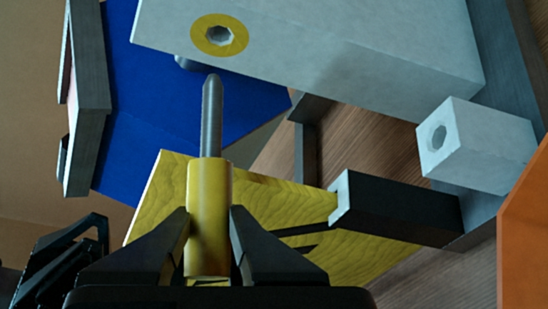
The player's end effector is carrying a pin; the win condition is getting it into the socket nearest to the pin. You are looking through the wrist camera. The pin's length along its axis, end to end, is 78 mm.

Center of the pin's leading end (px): [213, 75]
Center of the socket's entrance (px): [219, 36]
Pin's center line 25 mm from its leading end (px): [211, 135]
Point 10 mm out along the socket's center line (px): [217, 52]
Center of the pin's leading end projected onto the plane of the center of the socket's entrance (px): [219, 22]
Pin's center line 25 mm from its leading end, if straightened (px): [207, 126]
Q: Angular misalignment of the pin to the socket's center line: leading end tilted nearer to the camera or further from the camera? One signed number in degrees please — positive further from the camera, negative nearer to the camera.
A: -15
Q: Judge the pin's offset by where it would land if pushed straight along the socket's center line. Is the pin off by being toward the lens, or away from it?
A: Toward the lens, 8 mm.
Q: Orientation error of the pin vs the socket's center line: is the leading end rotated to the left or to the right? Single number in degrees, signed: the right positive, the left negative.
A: -4
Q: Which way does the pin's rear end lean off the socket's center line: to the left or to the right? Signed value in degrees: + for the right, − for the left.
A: 4
